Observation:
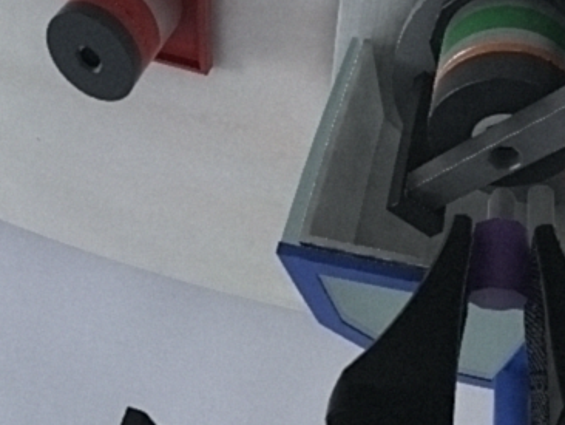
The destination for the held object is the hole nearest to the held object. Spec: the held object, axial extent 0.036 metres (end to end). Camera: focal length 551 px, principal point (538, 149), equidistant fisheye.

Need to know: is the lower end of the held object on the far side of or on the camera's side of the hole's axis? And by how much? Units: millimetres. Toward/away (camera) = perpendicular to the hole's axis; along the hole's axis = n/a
4 mm to the far side
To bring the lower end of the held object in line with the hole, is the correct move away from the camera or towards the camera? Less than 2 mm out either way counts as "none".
Towards
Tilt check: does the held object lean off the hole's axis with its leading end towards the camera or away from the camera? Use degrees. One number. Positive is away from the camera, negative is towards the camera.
-3.9
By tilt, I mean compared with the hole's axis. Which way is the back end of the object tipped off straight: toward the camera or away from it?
The back end is tipped away from the camera.
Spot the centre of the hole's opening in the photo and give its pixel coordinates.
(504, 158)
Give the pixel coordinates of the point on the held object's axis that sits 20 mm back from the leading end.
(499, 249)
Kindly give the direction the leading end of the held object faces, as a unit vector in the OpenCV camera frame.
[0.01, -0.78, 0.62]
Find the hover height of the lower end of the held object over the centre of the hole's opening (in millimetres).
10
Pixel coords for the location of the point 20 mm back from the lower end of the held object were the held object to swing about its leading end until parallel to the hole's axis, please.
(500, 247)
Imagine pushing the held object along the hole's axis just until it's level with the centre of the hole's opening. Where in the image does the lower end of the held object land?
(503, 167)
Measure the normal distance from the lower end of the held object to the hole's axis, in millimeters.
4
